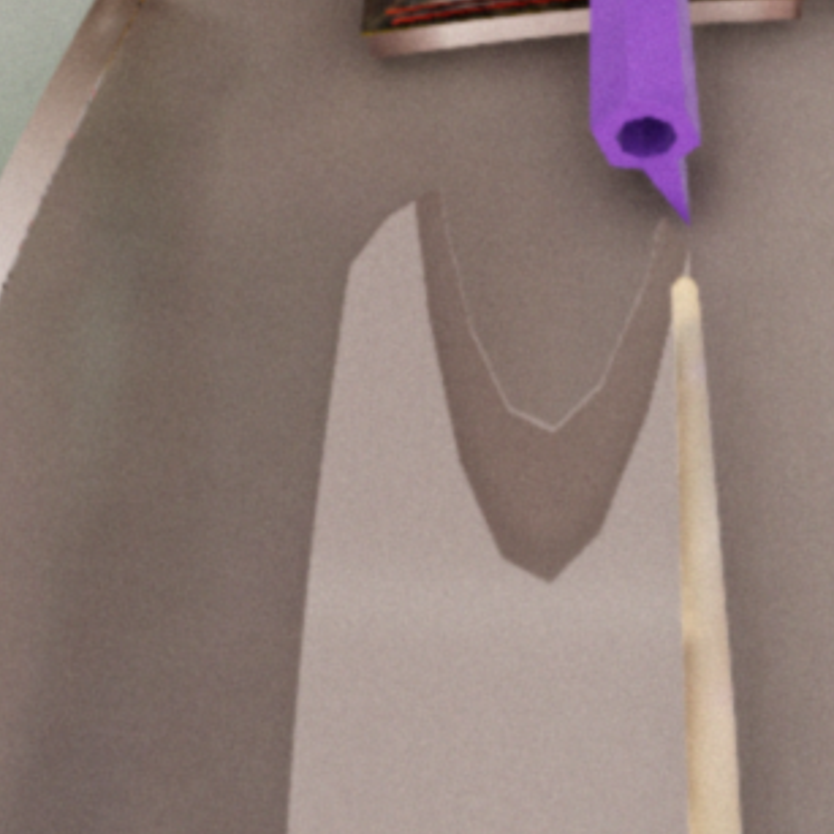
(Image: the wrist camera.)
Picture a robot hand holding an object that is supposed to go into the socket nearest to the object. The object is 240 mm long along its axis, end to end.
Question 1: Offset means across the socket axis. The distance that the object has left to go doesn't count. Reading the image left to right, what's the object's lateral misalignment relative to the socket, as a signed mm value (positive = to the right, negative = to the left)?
+4 mm
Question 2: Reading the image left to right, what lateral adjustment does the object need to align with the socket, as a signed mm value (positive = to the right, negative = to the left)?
-4 mm
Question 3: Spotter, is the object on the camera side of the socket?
Yes
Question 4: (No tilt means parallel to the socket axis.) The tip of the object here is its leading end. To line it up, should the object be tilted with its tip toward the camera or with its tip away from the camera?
Tilt it 5° with its tip toward the camera.
